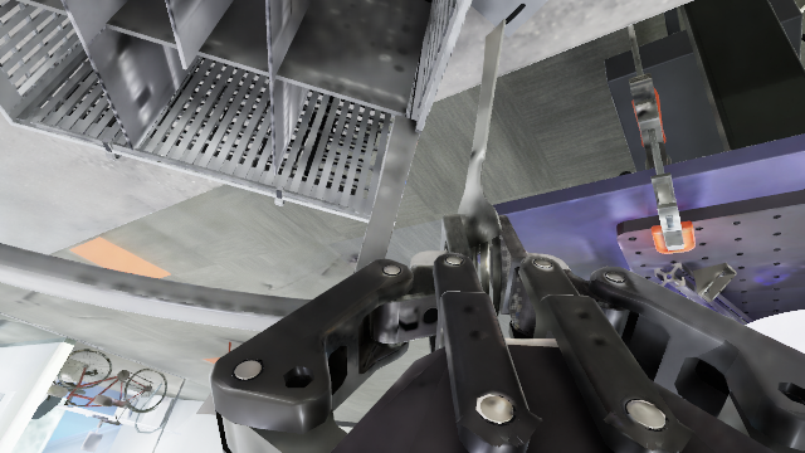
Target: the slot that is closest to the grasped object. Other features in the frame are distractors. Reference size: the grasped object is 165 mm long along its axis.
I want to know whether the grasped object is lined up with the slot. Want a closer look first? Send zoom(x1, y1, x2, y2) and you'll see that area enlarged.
zoom(400, 0, 530, 130)
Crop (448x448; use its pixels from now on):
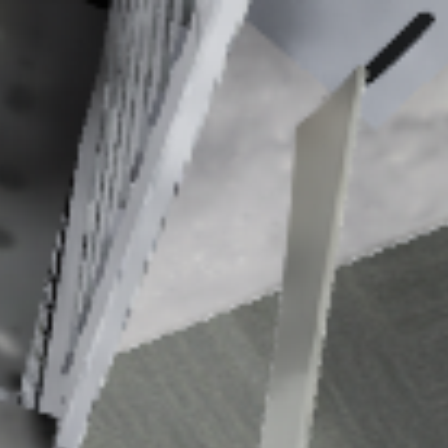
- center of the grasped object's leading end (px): [330, 98]
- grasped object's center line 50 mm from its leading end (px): [313, 319]
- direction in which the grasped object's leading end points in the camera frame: [0.16, -0.84, 0.52]
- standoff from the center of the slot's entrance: 15.9 mm
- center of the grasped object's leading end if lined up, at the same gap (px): [392, 107]
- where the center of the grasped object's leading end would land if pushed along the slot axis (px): [336, 41]
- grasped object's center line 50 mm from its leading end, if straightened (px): [310, 311]

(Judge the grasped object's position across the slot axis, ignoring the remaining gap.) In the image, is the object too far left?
Yes

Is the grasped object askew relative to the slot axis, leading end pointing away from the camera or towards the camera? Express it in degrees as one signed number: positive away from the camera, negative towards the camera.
-1

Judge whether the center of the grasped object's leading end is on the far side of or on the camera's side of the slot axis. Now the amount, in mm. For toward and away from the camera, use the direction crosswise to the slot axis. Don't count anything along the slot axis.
camera's side, 1.7 mm
